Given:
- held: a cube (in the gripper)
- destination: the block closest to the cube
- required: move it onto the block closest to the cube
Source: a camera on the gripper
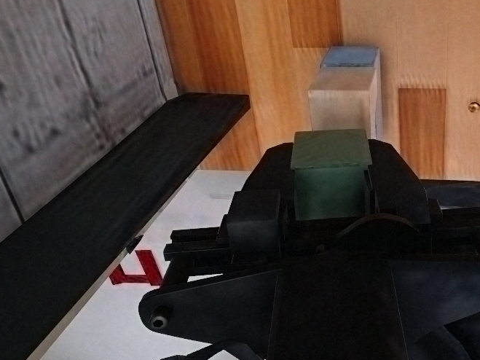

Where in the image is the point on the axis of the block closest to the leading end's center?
[325, 157]

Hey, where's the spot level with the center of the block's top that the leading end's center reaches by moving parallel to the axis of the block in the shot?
[345, 124]

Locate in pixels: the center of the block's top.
[340, 120]

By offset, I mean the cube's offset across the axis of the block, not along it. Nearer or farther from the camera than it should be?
farther

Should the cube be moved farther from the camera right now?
No

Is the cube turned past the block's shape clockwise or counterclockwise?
clockwise

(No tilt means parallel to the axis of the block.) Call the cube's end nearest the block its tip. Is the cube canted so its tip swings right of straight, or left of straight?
Left

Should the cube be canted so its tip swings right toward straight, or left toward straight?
Right

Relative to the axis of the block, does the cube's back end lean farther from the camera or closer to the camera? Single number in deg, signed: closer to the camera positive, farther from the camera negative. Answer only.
9

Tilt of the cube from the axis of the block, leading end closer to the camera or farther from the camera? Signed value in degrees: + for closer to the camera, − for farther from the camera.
-9

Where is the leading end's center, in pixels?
[331, 162]

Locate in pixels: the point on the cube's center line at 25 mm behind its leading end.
[332, 196]

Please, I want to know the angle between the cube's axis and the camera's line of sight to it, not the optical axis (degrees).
29°

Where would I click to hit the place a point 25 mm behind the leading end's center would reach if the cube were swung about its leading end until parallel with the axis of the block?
[317, 200]

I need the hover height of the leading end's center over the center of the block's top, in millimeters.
31.4 mm
